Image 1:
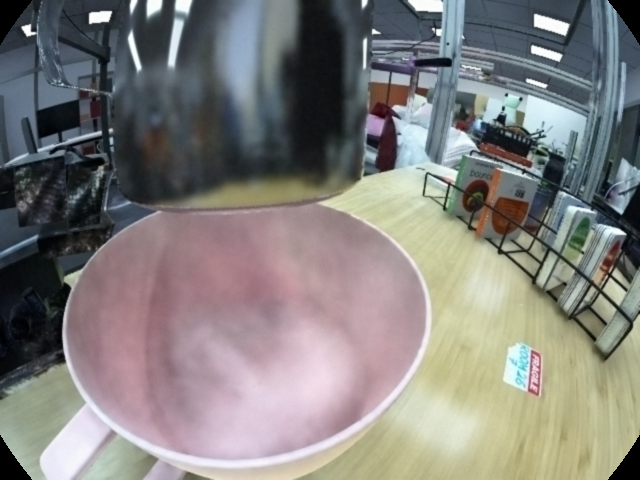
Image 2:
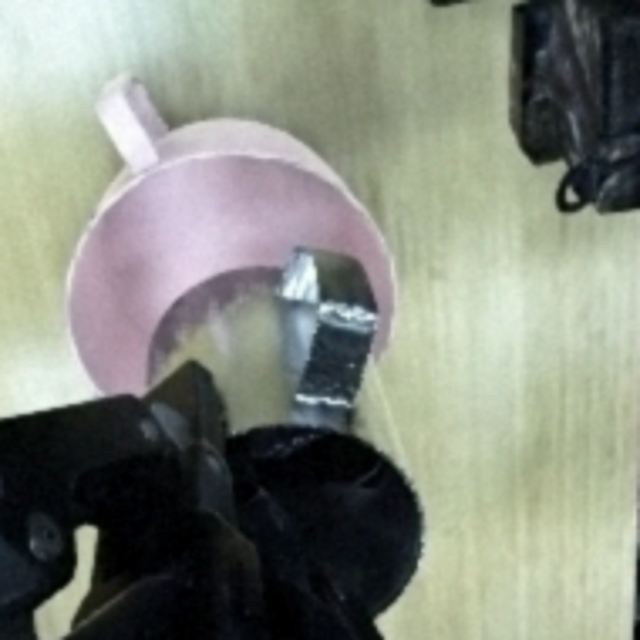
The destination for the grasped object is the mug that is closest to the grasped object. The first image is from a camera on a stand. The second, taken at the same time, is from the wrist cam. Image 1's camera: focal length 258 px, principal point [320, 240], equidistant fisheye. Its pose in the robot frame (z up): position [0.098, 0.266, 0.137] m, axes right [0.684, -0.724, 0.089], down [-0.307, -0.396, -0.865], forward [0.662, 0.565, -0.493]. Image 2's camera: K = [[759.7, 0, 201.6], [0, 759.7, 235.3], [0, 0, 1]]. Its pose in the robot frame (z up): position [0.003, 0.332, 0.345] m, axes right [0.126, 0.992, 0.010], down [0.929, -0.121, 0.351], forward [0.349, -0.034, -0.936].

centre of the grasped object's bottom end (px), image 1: [240, 167]
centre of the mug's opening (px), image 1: [238, 262]
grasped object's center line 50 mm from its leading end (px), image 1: [247, 10]
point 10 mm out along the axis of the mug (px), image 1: [235, 235]
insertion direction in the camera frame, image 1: [-0.09, 0.87, 0.49]
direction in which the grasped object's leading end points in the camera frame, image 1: [-0.08, 0.86, 0.50]
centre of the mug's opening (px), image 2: [231, 312]
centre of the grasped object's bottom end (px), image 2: [257, 365]
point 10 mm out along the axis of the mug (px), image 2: [232, 325]
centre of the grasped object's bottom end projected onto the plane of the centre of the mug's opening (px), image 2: [251, 326]
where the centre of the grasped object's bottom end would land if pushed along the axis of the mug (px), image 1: [243, 246]
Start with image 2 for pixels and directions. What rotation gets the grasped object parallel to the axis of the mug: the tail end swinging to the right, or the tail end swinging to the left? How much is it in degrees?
0.0°
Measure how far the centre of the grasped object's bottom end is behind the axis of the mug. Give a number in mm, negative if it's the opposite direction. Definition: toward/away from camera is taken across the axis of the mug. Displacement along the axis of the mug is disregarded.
+6.7
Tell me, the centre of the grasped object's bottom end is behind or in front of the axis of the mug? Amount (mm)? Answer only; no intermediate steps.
behind, 6.7 mm
